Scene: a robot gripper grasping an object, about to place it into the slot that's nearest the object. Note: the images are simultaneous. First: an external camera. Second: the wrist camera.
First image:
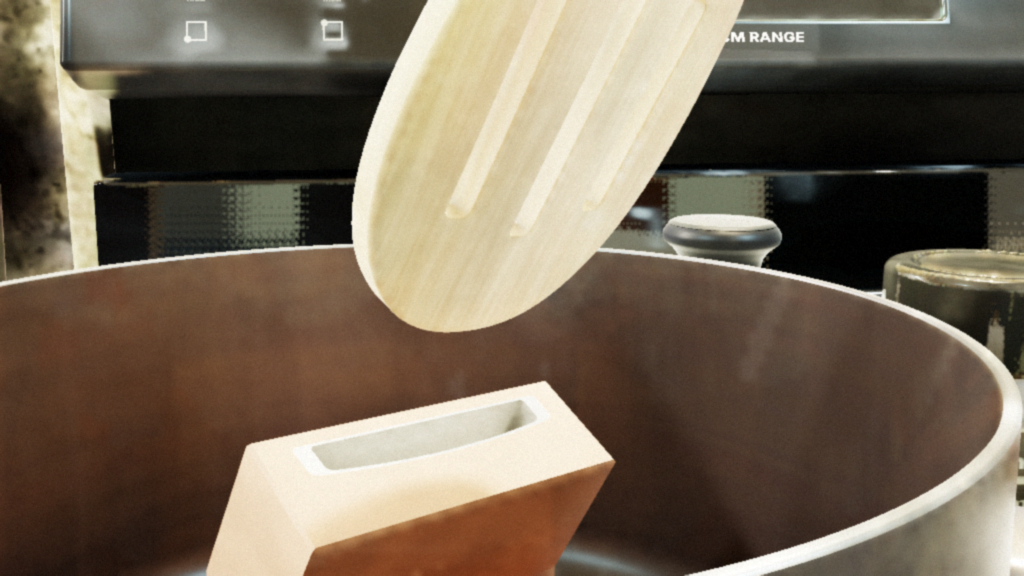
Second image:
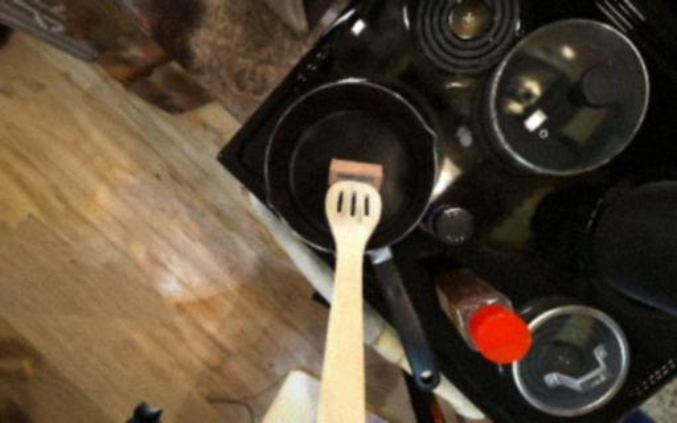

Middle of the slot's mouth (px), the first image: (435, 435)
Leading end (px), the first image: (460, 323)
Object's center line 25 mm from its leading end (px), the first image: (514, 202)
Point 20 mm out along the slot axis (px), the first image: (473, 350)
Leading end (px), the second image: (355, 183)
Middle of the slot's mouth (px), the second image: (355, 178)
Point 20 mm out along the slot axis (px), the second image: (354, 185)
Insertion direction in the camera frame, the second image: [0.08, -0.57, 0.81]
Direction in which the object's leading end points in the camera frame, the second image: [0.08, -0.58, 0.81]
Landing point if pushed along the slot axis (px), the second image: (355, 174)
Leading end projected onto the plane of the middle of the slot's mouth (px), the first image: (420, 417)

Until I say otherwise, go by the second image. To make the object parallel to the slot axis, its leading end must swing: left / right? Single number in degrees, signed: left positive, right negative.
0

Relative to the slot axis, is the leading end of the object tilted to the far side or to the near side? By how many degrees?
0°

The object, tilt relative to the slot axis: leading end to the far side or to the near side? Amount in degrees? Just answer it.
0°

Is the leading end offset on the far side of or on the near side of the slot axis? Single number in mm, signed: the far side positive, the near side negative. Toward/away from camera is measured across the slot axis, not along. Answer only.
-5

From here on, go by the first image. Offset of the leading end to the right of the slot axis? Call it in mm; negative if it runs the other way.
-4
